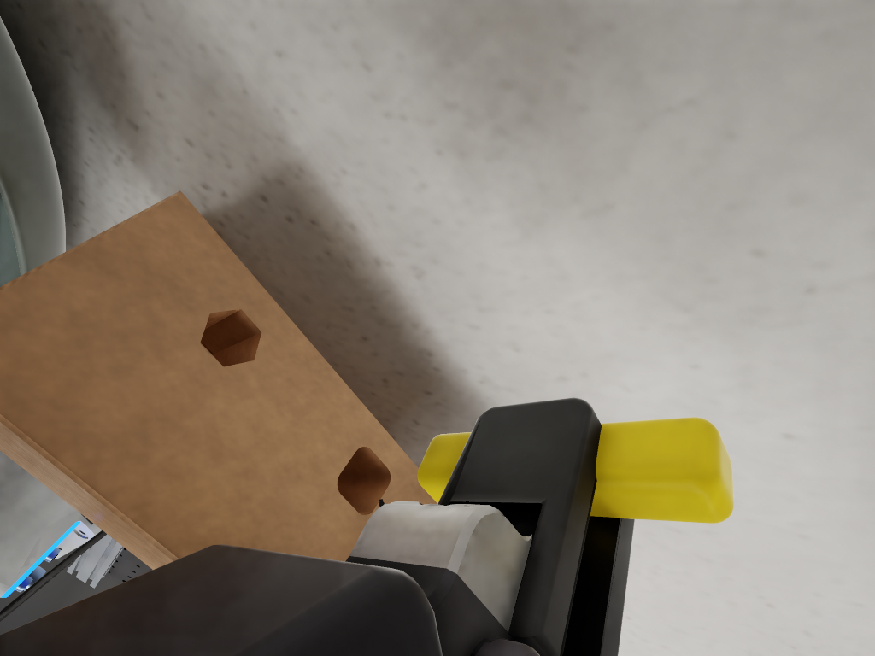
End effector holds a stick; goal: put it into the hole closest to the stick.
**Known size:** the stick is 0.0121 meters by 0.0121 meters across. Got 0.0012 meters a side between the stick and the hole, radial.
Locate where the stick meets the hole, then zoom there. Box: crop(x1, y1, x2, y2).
crop(220, 136, 740, 656)
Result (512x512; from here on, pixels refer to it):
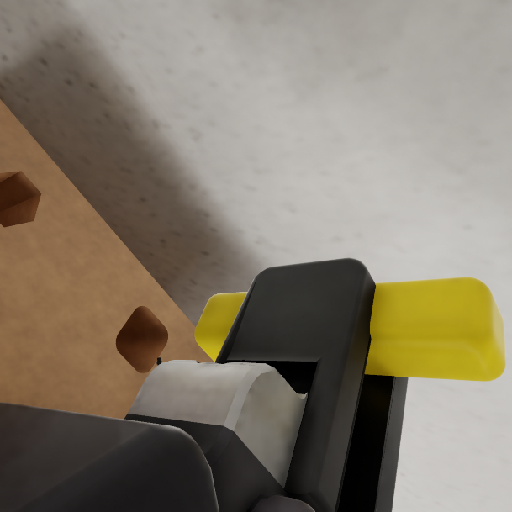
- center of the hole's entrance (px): (143, 339)
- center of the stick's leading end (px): (211, 329)
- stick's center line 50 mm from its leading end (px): (476, 328)
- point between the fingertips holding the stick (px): (332, 305)
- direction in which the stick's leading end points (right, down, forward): [-0.77, 0.19, 0.62]
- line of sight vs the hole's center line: 36.8°
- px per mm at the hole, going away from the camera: 3.0
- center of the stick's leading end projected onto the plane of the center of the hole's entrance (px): (117, 331)
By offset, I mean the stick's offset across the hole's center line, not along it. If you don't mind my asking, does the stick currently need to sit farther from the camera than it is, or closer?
farther
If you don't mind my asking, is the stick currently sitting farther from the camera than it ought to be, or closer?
closer
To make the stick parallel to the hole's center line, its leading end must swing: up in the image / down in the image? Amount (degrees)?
down, 0.5°
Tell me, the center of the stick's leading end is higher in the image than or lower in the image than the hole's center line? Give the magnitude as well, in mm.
higher, 2.0 mm
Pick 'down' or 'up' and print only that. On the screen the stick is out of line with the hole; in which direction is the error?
up
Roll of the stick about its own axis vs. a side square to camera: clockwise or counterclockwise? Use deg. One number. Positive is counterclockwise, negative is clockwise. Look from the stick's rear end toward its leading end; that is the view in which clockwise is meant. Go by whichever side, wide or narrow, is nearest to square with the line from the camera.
-34.6
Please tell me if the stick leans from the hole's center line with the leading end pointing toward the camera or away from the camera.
toward
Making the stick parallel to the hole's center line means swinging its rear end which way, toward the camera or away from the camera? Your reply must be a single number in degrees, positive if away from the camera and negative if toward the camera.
-4.9
